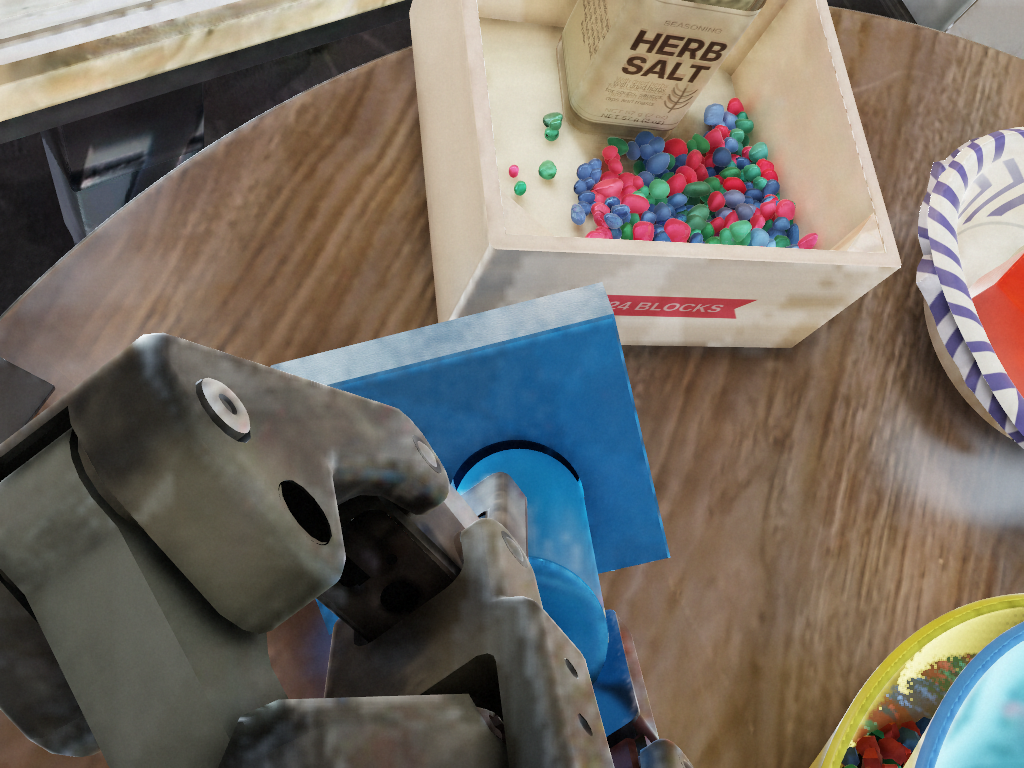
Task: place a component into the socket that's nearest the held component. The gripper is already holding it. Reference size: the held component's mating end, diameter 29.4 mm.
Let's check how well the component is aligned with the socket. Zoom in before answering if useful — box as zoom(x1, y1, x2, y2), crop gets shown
zoom(430, 360, 660, 590)
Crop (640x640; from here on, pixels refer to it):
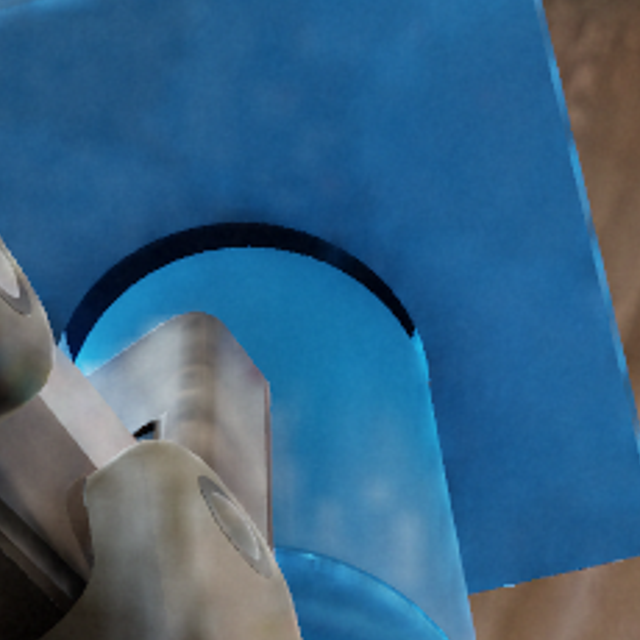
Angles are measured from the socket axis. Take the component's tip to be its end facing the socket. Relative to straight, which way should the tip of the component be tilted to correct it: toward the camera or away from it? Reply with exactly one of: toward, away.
toward
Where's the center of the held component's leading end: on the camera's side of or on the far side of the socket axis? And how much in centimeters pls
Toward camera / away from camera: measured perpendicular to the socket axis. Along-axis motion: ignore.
0.01 cm to the camera's side
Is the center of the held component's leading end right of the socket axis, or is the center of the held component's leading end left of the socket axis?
right
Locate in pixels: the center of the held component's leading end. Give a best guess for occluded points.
[248, 421]
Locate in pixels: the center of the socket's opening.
[240, 396]
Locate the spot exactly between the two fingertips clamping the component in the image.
[254, 620]
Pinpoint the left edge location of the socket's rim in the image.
[50, 399]
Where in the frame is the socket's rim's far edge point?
[243, 562]
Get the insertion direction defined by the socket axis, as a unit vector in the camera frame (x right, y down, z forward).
[0.00, -0.34, 0.94]
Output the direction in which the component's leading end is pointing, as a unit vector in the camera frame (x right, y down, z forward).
[0.01, -0.22, 0.97]
